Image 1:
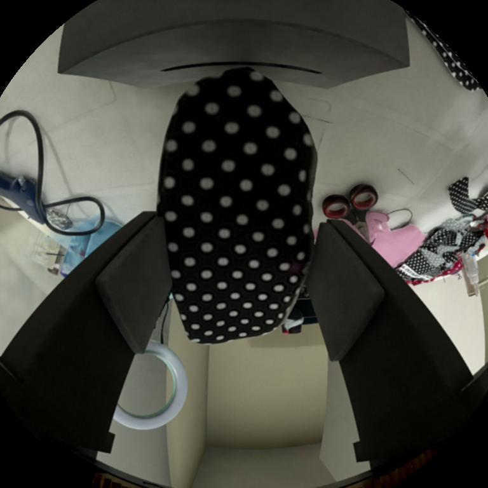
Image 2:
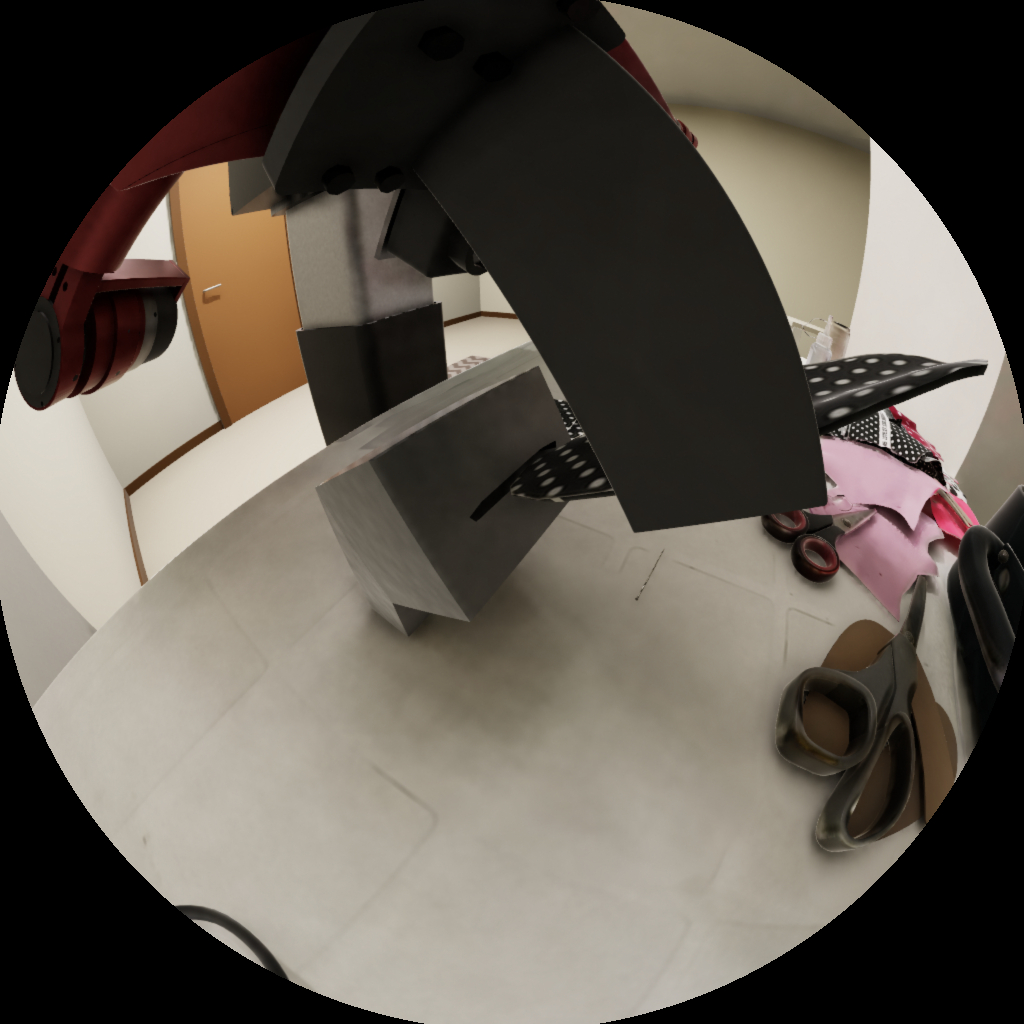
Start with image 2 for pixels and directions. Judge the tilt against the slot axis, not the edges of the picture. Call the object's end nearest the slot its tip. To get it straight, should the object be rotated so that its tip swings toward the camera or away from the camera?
Toward the camera

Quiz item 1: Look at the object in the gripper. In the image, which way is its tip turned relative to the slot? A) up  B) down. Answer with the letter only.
B

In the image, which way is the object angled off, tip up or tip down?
Tip down

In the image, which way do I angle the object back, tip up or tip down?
Tip up
